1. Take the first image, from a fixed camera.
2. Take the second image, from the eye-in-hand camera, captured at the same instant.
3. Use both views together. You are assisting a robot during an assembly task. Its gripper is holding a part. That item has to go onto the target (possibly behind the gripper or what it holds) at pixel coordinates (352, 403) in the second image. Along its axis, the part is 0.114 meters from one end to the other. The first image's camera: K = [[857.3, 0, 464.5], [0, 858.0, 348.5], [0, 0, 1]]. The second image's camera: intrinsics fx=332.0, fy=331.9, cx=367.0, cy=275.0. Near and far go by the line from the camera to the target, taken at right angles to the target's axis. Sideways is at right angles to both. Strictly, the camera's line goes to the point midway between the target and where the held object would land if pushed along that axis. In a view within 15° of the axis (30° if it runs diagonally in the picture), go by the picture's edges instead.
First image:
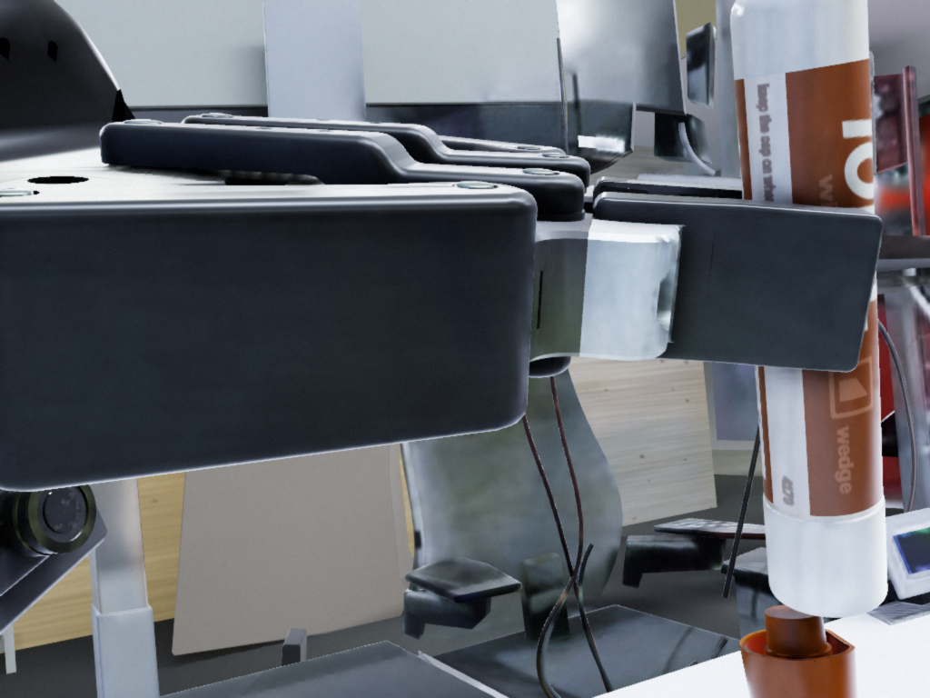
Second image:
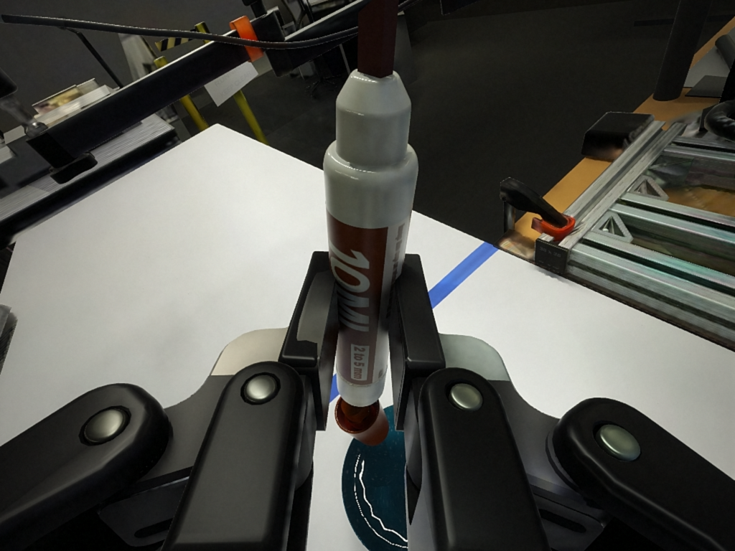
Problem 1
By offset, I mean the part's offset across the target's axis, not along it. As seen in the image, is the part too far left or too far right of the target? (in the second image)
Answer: Too far right
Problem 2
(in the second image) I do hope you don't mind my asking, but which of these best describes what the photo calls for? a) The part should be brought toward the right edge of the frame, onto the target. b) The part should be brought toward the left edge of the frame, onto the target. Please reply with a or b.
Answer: b
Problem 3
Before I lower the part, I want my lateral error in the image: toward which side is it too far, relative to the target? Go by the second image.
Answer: The right.
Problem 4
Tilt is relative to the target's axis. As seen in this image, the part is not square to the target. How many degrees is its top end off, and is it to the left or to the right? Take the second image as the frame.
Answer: 19 degrees, to the right
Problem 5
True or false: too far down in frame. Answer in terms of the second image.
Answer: False
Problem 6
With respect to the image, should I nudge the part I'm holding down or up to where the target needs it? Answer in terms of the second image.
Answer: down
